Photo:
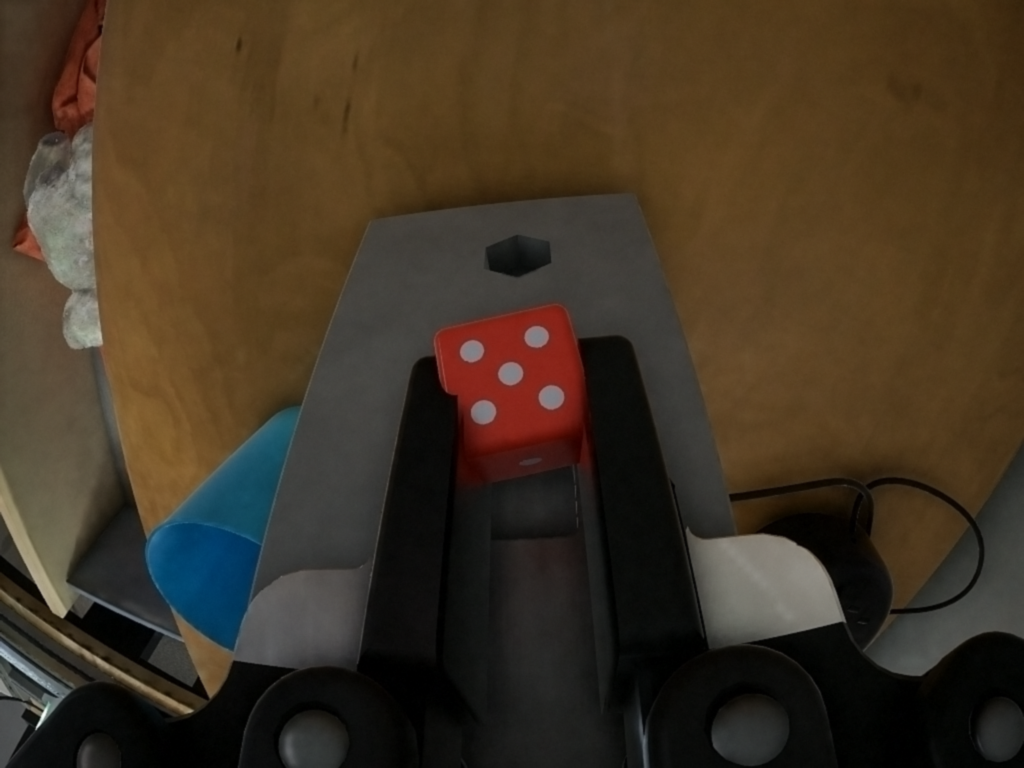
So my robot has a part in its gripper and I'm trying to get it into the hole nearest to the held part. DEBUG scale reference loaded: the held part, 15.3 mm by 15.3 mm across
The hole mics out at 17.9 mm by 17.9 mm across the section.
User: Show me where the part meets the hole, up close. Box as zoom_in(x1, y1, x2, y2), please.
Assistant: zoom_in(380, 220, 800, 640)
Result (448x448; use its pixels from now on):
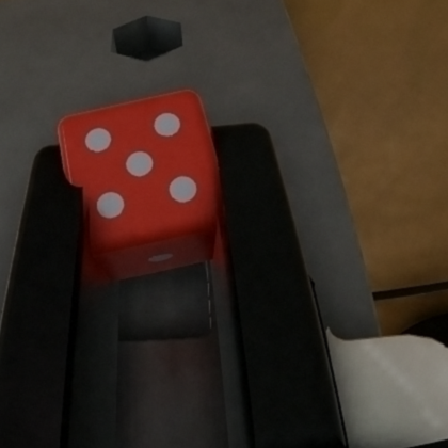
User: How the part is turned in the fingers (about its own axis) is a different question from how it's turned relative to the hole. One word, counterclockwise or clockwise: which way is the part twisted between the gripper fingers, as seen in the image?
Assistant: counterclockwise
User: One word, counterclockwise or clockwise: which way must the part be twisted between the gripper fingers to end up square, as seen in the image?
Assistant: clockwise
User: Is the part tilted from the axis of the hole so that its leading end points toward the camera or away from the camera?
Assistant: Away
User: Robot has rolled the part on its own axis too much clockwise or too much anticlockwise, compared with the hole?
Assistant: anticlockwise
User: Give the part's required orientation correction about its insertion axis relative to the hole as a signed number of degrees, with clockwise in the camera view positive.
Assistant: 10°
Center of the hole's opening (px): (146, 285)
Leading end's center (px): (151, 213)
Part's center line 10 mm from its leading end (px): (144, 183)
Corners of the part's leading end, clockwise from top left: (81, 170), (198, 144), (227, 258), (101, 286)
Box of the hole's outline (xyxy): [82, 231, 212, 343]
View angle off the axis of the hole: 31°
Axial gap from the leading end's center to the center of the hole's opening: 16.5 mm
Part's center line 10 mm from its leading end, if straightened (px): (142, 156)
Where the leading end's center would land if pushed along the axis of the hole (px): (163, 282)
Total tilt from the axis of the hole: 20°
